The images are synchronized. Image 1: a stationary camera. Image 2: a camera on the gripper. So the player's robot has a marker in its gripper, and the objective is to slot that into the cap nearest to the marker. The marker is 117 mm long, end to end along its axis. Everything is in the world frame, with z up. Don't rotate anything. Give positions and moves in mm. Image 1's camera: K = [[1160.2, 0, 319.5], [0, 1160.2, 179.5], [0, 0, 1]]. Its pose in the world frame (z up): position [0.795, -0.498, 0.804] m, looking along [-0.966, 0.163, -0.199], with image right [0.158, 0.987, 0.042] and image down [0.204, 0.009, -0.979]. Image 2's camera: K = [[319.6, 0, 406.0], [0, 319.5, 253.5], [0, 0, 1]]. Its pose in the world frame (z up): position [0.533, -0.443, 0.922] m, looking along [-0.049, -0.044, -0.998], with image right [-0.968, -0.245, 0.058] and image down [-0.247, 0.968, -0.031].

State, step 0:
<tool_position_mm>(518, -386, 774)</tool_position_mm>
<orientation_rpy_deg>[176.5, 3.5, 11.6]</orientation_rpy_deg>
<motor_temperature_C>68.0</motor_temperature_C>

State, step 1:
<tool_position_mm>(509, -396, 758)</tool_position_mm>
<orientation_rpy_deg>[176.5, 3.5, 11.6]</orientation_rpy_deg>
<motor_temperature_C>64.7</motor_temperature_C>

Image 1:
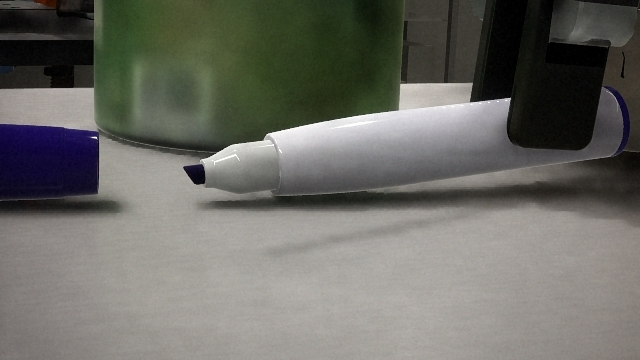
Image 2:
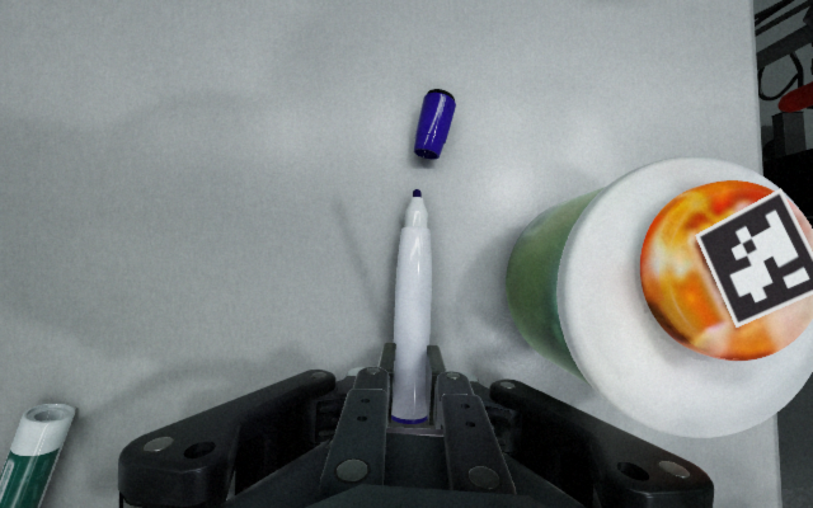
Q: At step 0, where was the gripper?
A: (518, -386, 774)

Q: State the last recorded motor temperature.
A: 64.7 C
